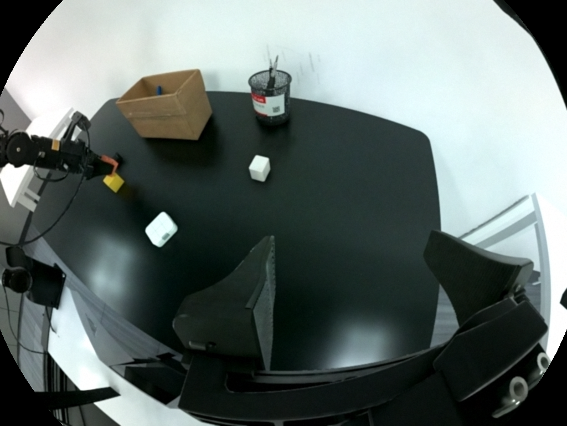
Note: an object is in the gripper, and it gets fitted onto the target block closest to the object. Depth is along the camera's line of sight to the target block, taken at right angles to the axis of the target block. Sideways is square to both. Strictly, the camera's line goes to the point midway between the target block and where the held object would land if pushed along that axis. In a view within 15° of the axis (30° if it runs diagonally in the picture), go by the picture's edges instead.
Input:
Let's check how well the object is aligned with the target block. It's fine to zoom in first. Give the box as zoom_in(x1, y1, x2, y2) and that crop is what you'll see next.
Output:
zoom_in(60, 130, 160, 230)
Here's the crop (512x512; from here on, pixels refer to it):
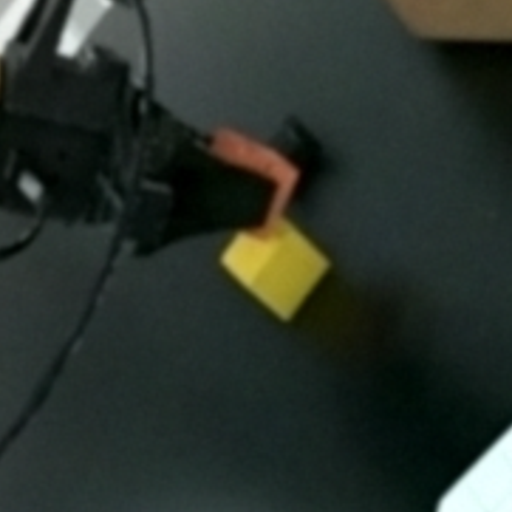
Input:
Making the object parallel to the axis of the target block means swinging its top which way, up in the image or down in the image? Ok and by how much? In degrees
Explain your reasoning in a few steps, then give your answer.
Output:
Lower end at [270, 196]
10 mm back along its center line: [253, 190]
If it were straight, that would be at [257, 183]
The difference has a component of 7.3 px down in the image
At about 2.23 px/mm, that's 7.3 / 2.23 = 3.3 mm
Its top leans asin(3.3 / 10) = 19° that way, so its lower end points up in the image
Answer: Up, 19 degrees
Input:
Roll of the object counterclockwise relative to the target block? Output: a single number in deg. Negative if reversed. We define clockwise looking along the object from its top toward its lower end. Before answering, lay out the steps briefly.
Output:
Across its lower end, its midline runs from [254, 231] to [286, 160]
Matched to the target block, that would run from [254, 231] to [285, 160]
So it's rolled about 0°
Answer: 0
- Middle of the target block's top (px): [255, 243]
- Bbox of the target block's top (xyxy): [220, 201, 293, 287]
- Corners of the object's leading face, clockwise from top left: [272, 150], [299, 171], [268, 244], [242, 220]
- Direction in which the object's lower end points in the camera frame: [0.18, 0.14, 0.97]
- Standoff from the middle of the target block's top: 11.7 mm
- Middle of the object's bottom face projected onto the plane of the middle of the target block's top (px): [284, 210]
